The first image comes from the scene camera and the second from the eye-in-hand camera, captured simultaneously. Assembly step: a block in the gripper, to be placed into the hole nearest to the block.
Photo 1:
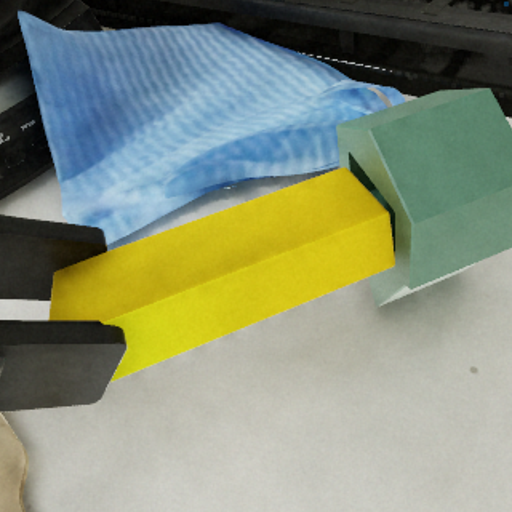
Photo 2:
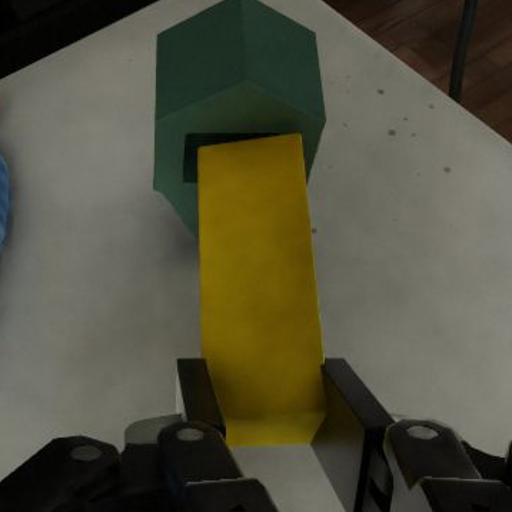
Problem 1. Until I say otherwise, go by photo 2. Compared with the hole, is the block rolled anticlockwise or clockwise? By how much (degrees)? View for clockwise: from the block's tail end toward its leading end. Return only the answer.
Anticlockwise, 11°

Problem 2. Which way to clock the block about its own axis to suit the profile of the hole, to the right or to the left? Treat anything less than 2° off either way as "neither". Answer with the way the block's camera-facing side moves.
Right

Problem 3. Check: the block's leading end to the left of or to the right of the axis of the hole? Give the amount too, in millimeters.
Right, 4.3 mm

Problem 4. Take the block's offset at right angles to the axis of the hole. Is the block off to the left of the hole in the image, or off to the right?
It's off to the right.

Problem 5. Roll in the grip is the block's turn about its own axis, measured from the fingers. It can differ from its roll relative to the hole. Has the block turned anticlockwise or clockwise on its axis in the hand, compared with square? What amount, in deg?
Anticlockwise, 11°

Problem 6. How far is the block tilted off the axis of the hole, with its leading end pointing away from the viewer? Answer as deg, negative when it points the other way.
0

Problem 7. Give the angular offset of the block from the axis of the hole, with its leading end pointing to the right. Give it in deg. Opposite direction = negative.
0

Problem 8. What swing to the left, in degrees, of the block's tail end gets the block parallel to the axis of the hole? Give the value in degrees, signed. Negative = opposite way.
0
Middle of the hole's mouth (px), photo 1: [371, 204]
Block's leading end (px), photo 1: [370, 213]
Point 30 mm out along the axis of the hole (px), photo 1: [272, 240]
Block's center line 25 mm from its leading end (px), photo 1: [286, 245]
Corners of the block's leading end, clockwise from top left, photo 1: [345, 164], [390, 211], [397, 266], [354, 215]
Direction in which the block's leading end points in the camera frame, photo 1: [0.92, -0.34, 0.20]
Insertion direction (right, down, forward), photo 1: [0.92, -0.34, 0.20]
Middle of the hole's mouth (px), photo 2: [234, 158]
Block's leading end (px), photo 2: [250, 162]
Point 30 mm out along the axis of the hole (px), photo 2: [237, 243]
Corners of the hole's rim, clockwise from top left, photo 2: [185, 133], [291, 132], [279, 182], [181, 182]
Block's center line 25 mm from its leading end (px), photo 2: [254, 232]
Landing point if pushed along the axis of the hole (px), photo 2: [249, 156]
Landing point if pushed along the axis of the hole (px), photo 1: [377, 210]
